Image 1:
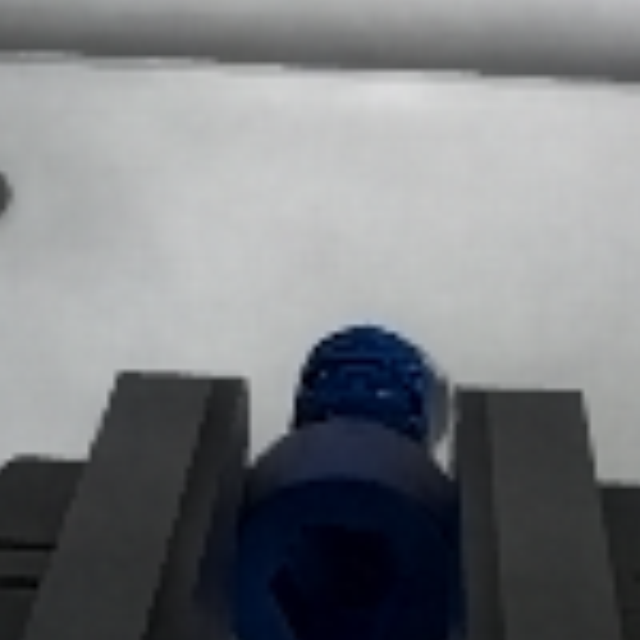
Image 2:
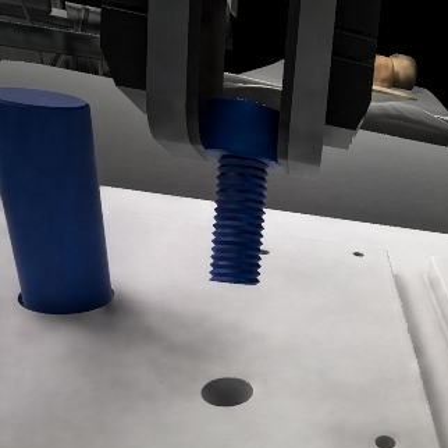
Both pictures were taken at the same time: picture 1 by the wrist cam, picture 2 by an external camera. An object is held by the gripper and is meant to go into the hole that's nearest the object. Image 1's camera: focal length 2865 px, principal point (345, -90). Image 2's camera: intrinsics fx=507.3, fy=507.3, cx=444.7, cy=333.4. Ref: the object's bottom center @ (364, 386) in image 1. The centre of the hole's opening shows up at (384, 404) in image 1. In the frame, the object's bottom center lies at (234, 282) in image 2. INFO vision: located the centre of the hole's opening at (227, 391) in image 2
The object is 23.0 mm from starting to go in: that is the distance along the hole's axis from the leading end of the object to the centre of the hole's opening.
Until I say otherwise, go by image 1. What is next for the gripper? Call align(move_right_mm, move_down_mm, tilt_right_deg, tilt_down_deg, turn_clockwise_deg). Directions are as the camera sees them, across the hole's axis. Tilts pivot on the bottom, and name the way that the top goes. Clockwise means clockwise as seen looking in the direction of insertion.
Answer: align(1.0, 0.1, 2, -24, 0)
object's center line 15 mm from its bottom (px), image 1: (352, 485)
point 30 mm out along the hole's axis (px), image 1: (378, 382)
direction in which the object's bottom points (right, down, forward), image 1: [0.05, -0.21, 0.98]
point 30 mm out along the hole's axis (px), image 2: (228, 243)
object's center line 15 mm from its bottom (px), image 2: (241, 192)
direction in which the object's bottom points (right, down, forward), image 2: [-0.12, 0.99, 0.09]
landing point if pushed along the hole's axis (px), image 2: (233, 391)
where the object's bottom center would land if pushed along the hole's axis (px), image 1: (370, 403)
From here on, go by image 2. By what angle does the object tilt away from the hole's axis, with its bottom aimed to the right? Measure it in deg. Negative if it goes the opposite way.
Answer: -3.7
